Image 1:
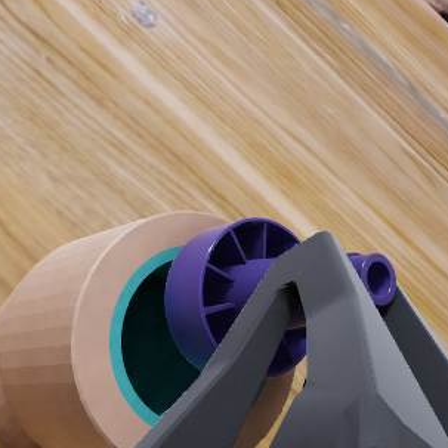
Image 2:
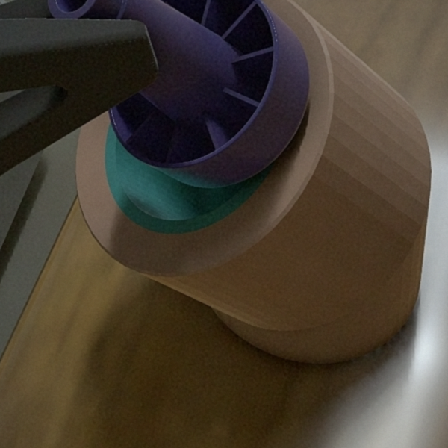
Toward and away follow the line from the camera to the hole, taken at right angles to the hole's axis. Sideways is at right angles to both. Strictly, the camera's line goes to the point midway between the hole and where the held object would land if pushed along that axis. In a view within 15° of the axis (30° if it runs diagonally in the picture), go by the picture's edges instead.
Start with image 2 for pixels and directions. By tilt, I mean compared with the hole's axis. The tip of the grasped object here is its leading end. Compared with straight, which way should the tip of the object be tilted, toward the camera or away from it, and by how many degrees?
Toward the camera, 4°
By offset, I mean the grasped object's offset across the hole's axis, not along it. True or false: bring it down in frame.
True
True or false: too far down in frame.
False
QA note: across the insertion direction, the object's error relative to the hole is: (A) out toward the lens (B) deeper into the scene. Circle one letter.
A
